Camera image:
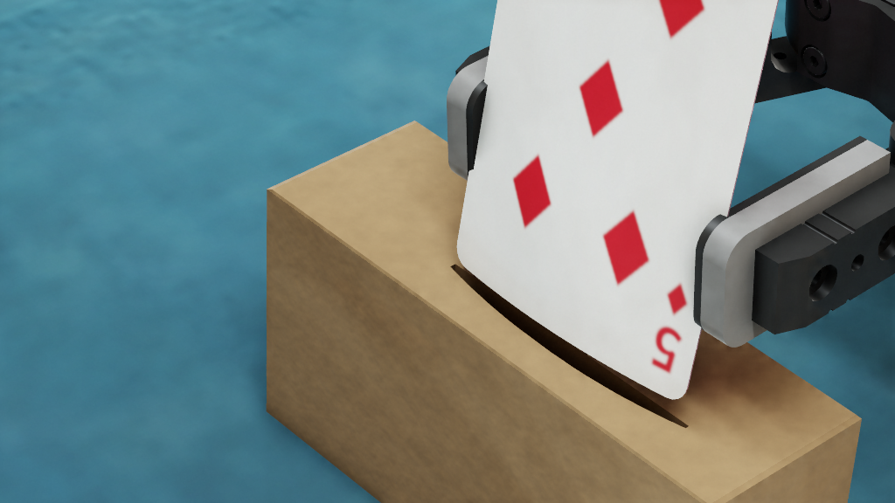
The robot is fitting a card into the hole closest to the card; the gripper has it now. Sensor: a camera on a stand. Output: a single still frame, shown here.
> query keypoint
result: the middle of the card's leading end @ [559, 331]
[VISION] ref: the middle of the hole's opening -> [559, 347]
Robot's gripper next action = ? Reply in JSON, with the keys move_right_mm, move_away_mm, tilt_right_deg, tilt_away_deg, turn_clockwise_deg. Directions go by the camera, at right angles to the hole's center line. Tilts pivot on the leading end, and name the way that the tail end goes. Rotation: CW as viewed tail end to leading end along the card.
{"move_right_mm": 0.2, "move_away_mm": -0.1, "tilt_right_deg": -6, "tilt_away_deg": -10, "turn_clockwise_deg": 0}
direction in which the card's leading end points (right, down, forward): [-0.16, 0.88, 0.45]
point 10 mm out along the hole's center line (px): [563, 300]
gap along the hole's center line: 3.4 mm
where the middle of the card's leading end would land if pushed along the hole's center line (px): [557, 346]
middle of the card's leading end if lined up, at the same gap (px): [560, 331]
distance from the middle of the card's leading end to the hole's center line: 0.2 mm
